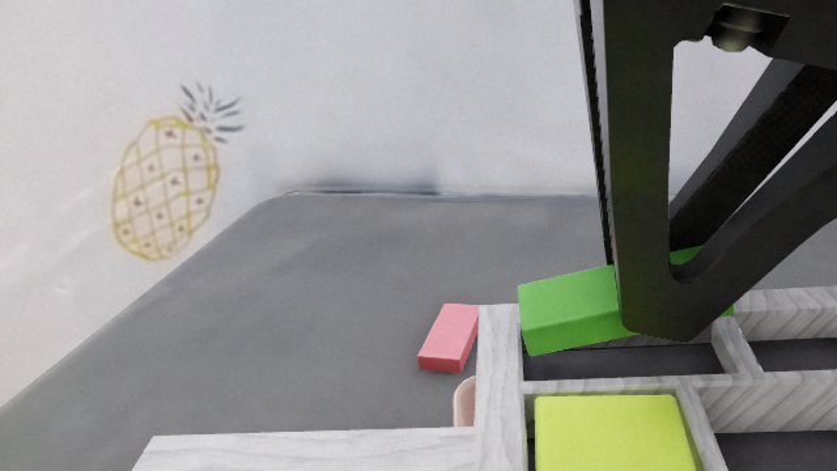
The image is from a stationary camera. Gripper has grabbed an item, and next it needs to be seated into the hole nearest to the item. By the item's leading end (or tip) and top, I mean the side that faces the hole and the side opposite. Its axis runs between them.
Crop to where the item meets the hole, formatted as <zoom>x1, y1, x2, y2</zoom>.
<zoom>387, 21, 837, 471</zoom>
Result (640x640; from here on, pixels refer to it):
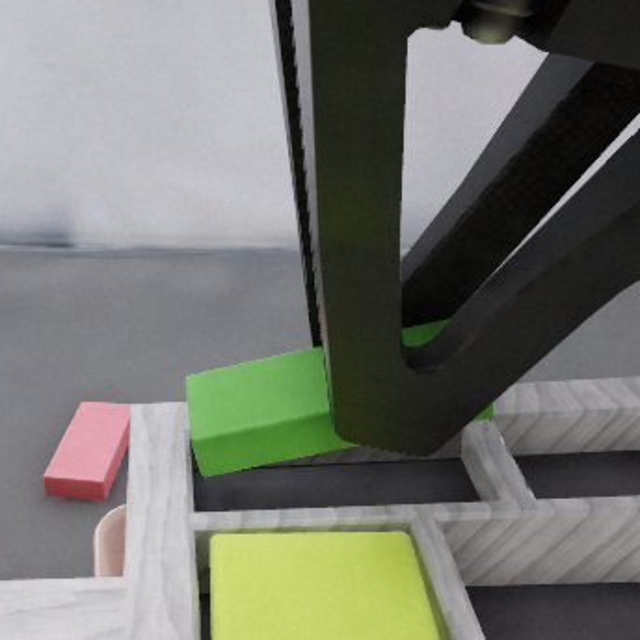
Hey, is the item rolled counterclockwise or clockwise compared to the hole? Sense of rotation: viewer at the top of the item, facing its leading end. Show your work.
Across its leading end, its midline runs from (198, 444) to (475, 384)
Matched to the hole, that would run from (197, 441) to (477, 387)
So it's rolled about 2° counterclockwise
=> counterclockwise
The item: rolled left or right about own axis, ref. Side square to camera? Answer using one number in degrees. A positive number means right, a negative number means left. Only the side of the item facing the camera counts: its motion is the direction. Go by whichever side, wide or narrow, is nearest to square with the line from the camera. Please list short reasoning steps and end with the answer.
Across its leading end, its midline runs from (198, 444) to (475, 384)
Square to the camera, that would run from (197, 439) to (478, 389)
So it's rolled about 3° right
=> 3
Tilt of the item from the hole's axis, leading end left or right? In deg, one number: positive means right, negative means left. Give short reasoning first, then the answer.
Leading end at (333, 415)
10 mm back along its center line: (321, 361)
If it were straight, that would be at (332, 359)
The difference has a component of 11.8 px left
At about 6.82 px/mm, that's 11.8 / 6.82 = 1.7 mm
Its top leans asin(1.7 / 10) = 10° that way, so its leading end points right
=> 10
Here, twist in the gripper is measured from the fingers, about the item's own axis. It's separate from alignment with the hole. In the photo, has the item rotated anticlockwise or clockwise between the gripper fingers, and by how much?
It has rotated 2° anticlockwise between the fingers.
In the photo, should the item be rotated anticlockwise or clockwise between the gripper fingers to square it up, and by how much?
It should be rotated 2° clockwise between the fingers.
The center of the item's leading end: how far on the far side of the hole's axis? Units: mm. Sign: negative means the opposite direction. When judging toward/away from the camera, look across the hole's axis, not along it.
0.3
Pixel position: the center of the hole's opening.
(332, 462)
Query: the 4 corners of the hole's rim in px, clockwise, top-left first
(187, 431), (464, 417), (505, 499), (190, 510)
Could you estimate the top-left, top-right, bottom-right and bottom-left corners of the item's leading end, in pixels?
(194, 411), (457, 353), (496, 419), (201, 480)
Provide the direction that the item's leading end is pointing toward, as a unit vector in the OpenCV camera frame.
[0.30, 0.86, 0.41]
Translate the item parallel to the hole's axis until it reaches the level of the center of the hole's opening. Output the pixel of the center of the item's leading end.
(333, 461)
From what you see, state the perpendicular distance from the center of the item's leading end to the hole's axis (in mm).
0.3 mm
